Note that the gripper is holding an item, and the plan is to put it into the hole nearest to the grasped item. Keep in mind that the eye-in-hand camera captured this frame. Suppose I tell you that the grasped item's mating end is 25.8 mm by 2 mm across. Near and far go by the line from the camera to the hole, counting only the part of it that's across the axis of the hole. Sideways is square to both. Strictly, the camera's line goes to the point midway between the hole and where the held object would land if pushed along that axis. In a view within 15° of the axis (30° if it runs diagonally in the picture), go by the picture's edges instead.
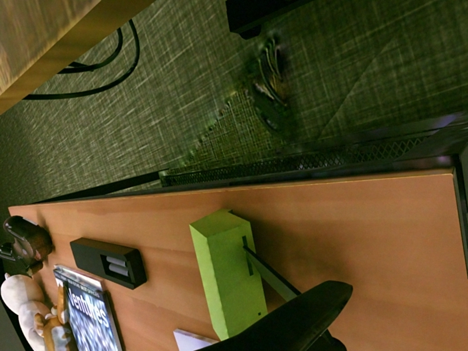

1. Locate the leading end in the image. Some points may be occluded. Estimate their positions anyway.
(252, 260)
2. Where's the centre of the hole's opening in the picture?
(247, 255)
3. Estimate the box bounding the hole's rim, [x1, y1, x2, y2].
[241, 235, 253, 276]
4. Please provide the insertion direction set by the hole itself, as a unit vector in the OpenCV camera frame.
[-0.41, -0.06, 0.91]
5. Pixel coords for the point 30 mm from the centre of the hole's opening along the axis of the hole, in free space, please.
(273, 273)
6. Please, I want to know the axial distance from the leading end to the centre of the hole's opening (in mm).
2.2
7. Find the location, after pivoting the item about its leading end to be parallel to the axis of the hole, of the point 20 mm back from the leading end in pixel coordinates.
(269, 272)
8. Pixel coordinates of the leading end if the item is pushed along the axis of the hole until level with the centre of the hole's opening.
(251, 259)
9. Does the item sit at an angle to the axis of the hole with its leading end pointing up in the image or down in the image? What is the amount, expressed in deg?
4° up
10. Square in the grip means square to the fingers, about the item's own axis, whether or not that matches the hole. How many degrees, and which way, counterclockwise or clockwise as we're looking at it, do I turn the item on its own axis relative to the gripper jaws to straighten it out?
7 degrees clockwise
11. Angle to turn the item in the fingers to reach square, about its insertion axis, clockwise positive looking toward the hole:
+7°
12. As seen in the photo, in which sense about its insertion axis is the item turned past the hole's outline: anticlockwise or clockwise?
anticlockwise
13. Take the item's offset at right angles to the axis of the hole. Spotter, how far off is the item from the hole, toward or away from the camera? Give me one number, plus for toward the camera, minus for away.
-3.3 mm
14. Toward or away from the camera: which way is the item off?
Away from the camera
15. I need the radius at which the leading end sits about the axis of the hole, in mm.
3.3
